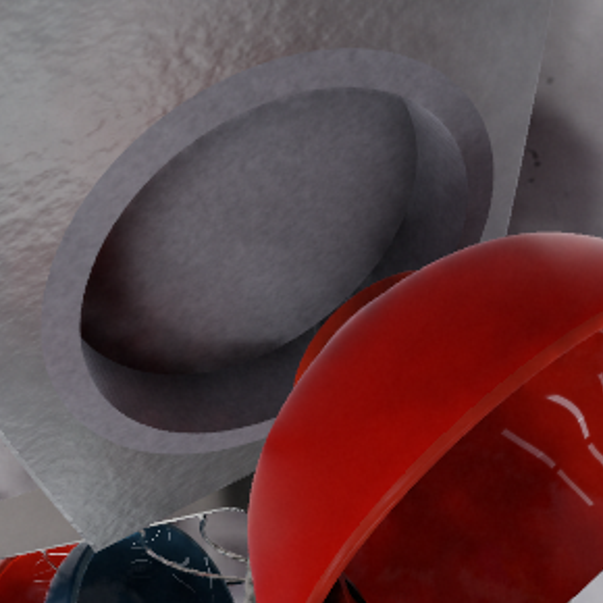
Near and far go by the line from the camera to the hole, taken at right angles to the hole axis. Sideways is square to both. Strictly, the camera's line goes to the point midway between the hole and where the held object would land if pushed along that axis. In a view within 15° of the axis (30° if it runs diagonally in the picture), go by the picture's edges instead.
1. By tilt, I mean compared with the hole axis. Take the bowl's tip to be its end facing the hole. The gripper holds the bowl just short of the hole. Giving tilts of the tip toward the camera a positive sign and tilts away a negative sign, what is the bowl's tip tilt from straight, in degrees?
-8°
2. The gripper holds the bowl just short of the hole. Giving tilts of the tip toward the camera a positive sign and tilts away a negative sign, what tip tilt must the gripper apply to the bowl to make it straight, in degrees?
+8°
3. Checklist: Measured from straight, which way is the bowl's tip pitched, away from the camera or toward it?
The tip is pitched 8° away from the camera.
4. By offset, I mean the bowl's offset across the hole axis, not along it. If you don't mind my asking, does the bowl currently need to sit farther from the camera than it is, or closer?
closer
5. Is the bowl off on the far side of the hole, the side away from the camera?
Yes
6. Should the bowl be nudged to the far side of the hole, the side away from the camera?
No
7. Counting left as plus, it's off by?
-6.0 mm
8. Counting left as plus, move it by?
6.0 mm
